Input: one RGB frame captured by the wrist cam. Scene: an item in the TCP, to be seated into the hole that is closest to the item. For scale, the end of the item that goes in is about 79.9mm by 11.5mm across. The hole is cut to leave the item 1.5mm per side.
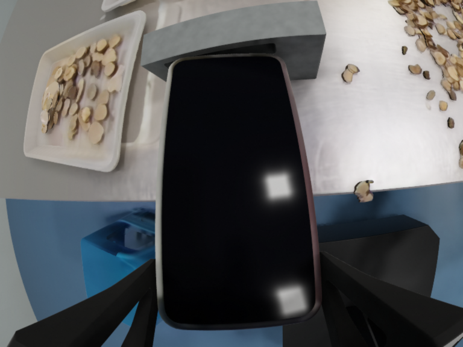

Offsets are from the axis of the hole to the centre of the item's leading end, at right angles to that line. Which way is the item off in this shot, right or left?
It's off to the right.
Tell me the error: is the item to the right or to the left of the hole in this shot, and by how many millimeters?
To the right, 6.0 millimeters
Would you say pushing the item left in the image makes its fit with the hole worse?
No
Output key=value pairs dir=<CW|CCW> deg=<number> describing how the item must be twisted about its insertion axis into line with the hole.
dir=CCW deg=15
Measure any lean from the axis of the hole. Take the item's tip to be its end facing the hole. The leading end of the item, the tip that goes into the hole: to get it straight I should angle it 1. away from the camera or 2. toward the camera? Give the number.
2
